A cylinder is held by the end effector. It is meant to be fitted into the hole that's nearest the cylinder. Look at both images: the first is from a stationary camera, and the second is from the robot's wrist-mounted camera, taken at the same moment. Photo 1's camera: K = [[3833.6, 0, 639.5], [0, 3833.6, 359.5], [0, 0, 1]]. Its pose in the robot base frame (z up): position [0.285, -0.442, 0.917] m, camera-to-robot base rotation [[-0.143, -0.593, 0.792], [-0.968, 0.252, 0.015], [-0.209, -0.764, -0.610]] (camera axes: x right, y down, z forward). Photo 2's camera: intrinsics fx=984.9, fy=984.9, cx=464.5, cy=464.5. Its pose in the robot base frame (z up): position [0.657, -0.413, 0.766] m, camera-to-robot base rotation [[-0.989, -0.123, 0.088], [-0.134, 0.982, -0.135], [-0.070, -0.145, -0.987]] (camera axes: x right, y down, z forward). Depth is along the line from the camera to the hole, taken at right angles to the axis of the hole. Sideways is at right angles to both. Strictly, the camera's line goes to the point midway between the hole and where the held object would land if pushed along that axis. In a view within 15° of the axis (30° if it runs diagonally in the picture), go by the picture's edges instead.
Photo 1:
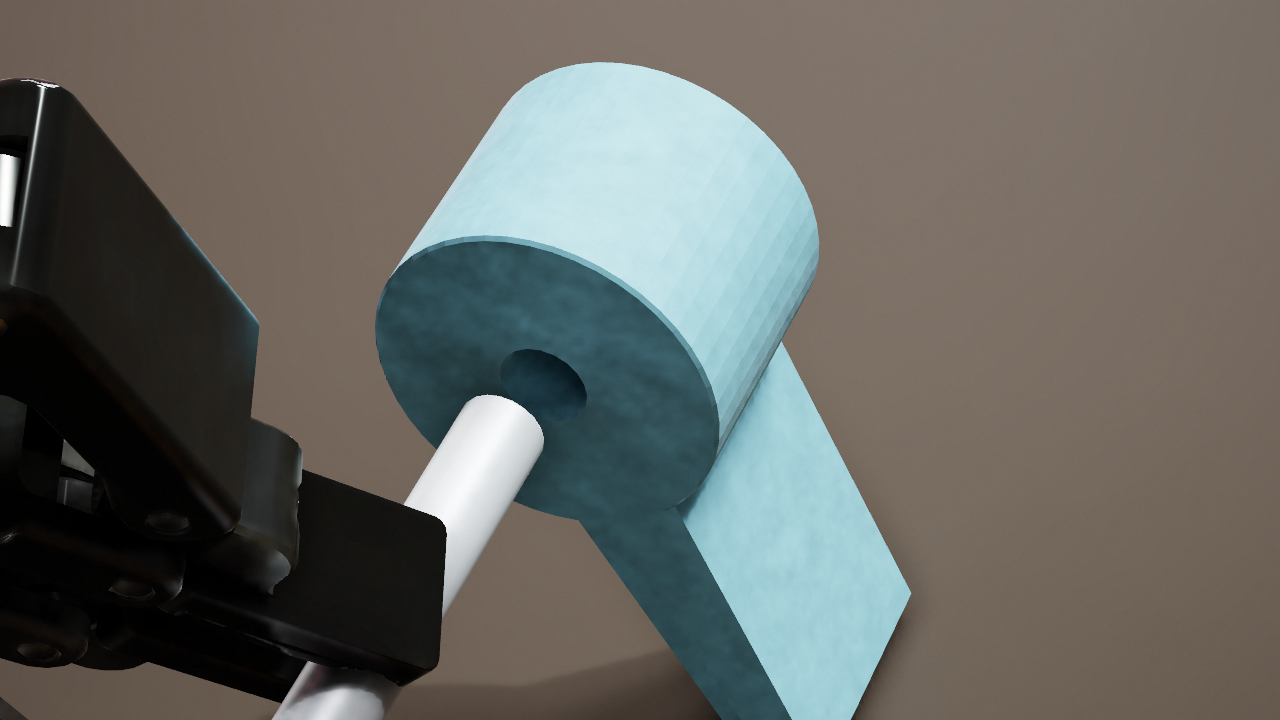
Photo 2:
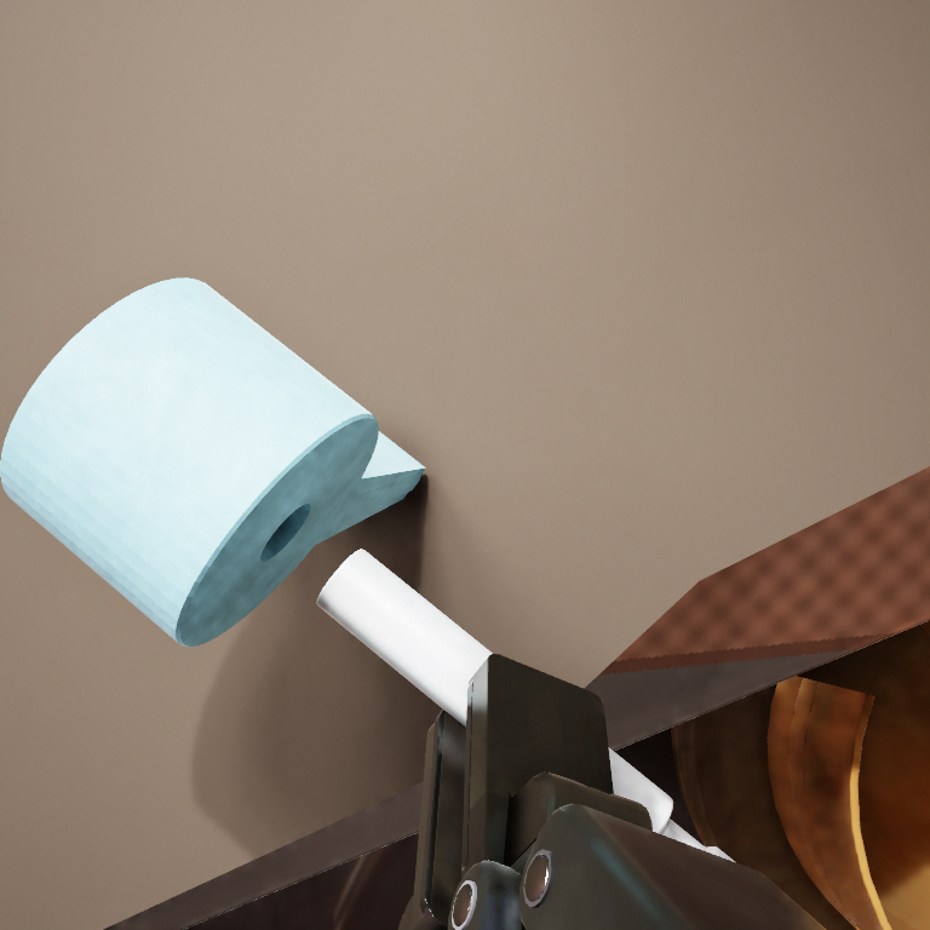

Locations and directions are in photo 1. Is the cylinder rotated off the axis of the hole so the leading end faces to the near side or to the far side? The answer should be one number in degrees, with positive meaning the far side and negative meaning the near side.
0

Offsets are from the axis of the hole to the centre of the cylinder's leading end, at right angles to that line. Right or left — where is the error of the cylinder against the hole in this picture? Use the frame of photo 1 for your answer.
Left

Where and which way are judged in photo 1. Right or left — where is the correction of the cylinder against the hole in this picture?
Right

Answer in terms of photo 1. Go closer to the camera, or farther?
Farther.

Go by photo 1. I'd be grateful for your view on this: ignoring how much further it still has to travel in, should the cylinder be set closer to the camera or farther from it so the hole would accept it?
farther

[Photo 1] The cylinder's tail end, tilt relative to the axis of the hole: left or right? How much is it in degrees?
0°

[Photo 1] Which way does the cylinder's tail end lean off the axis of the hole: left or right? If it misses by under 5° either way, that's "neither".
neither
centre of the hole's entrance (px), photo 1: (543, 385)
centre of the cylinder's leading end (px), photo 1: (503, 427)
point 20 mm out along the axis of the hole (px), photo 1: (485, 481)
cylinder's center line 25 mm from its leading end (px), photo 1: (427, 554)
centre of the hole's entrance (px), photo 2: (285, 532)
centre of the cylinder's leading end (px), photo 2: (339, 575)
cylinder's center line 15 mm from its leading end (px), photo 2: (407, 631)
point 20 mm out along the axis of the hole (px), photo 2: (373, 604)
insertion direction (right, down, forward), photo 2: [-0.78, -0.61, 0.14]
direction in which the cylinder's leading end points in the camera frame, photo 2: [-0.78, -0.61, 0.14]
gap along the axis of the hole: 12.8 mm
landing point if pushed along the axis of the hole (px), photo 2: (282, 529)
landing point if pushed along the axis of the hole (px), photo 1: (540, 366)
